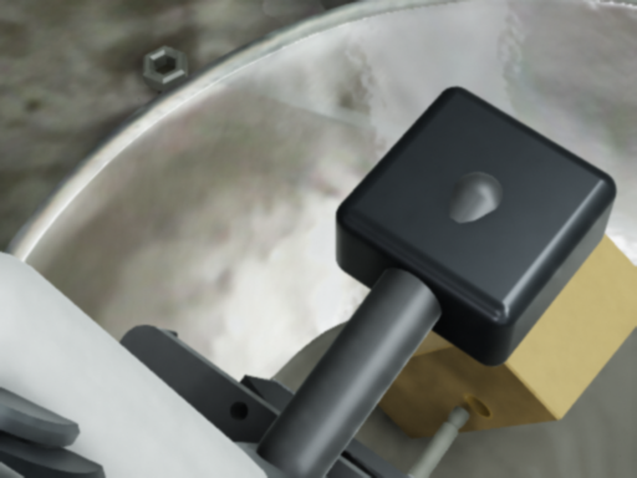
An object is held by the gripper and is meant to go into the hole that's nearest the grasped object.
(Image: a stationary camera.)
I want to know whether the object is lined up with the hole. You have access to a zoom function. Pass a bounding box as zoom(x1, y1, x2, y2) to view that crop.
zoom(380, 318, 540, 478)
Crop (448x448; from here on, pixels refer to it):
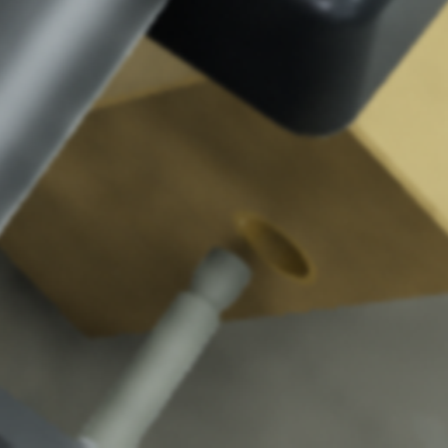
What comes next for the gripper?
Swing the object's back end 5.1° left, pivoting on its leading end. Shift the object 2.3 mm right and 5.5 mm to the near side. Then push it straight in.
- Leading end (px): (231, 262)
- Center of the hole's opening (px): (274, 247)
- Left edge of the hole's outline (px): (242, 219)
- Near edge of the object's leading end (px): (236, 255)
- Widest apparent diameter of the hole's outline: 84 px
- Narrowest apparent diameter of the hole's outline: 30 px
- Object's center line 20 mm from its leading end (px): (122, 419)
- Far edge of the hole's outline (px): (265, 258)
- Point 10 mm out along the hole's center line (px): (213, 320)
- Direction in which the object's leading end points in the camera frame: [0.57, -0.73, 0.38]
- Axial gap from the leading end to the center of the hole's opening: 2.1 mm
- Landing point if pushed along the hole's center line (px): (244, 247)
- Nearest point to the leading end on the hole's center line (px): (261, 263)
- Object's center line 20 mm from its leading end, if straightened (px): (107, 408)
